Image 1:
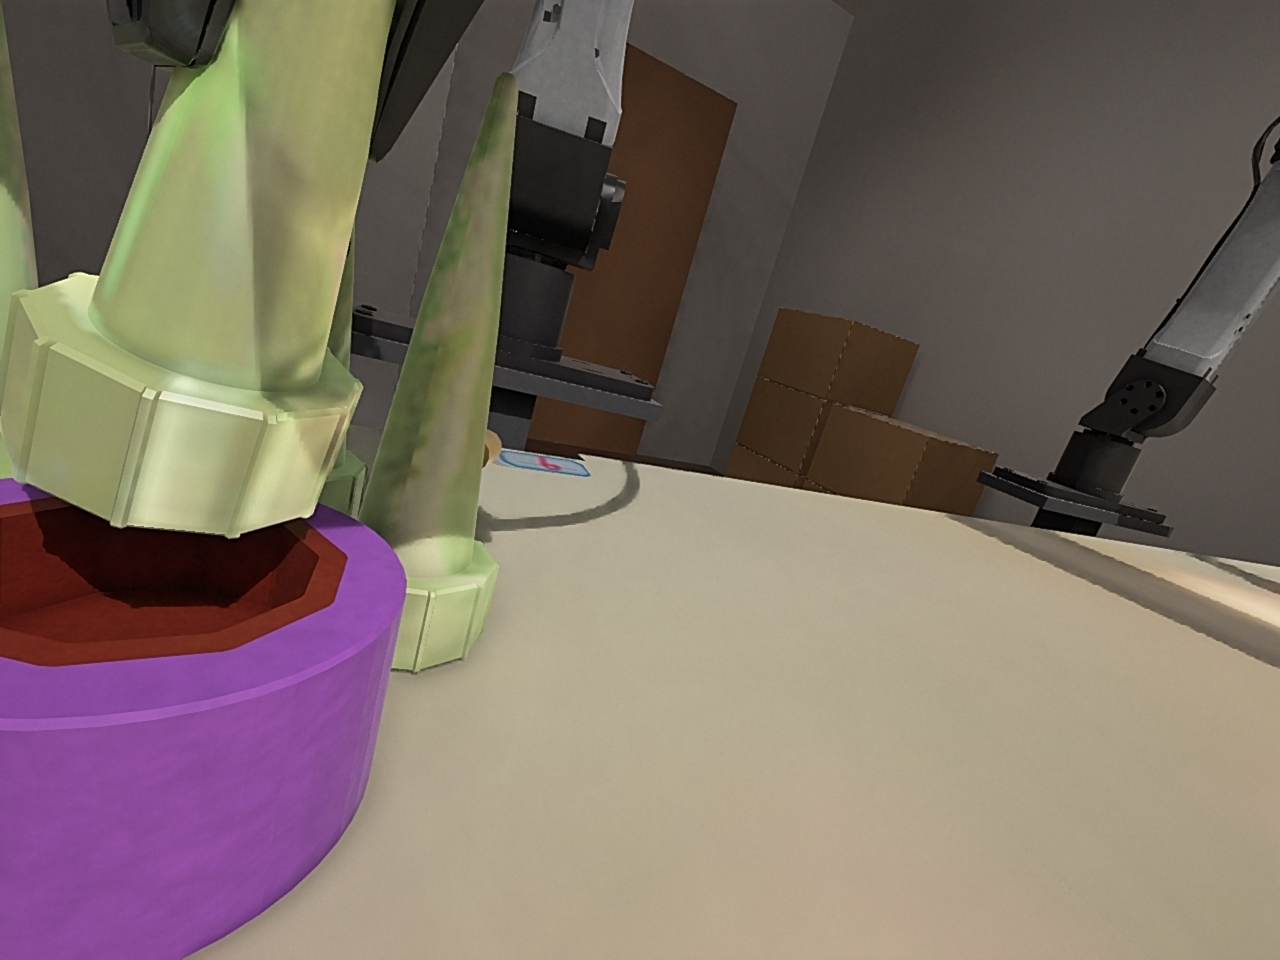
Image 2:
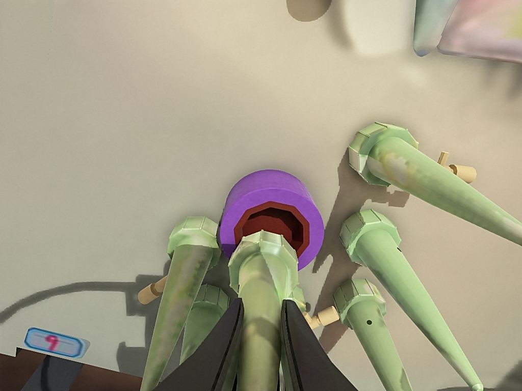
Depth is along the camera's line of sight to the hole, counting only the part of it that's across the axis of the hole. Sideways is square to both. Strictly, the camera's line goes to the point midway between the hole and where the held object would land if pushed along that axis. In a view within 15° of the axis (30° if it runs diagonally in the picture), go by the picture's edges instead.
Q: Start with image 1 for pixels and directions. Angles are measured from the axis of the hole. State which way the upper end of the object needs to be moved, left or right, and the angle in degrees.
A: Left, 7 degrees
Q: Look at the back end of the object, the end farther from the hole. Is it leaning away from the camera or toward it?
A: Toward it
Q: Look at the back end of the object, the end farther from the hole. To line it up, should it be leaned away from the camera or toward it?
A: Away
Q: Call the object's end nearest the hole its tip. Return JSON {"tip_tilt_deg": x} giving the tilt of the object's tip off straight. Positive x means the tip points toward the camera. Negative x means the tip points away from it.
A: {"tip_tilt_deg": -12}
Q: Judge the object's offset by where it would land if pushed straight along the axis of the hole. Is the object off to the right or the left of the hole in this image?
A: The right
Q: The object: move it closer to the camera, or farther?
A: Closer
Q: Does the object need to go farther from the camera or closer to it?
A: Closer to the camera, by 9.4 mm.
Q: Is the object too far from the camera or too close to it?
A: Too far from the camera, by 9.4 mm.
